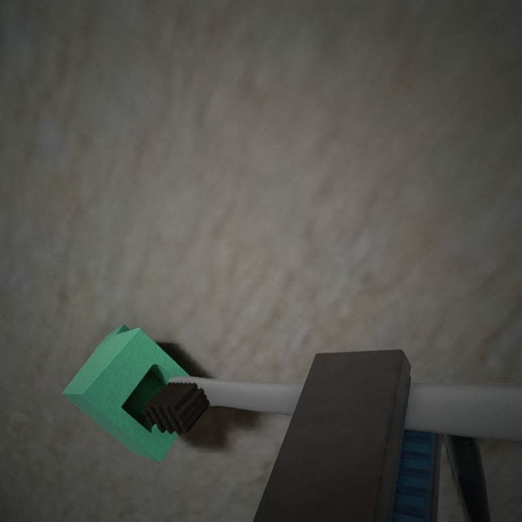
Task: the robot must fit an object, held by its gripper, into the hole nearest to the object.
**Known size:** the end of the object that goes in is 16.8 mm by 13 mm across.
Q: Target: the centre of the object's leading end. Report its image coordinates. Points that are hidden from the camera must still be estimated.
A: (159, 402)
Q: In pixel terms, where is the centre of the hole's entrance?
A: (154, 396)
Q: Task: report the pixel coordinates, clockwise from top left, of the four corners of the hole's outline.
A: (155, 360), (185, 388), (152, 434), (119, 406)
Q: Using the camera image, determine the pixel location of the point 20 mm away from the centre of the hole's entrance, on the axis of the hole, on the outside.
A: (177, 397)
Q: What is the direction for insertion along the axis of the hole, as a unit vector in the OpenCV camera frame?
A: [-0.61, 0.24, 0.75]
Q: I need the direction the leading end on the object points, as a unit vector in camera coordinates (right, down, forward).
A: [-0.78, 0.17, 0.60]
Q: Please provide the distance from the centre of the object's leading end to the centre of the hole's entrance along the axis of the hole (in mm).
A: 10.4 mm
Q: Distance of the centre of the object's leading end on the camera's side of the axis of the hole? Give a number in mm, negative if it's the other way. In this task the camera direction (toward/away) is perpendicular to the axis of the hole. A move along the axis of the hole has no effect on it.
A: 2.2
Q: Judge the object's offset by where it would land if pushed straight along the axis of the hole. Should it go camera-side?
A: No.
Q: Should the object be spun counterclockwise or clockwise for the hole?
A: Counterclockwise
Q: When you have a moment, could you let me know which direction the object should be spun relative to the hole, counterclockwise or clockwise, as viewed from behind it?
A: Counterclockwise
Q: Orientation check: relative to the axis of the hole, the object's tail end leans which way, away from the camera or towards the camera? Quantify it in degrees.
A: Away, 14 degrees
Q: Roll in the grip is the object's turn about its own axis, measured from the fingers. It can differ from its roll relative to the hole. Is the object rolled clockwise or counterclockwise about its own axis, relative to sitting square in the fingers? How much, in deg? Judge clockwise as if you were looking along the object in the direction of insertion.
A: Clockwise, 16 degrees
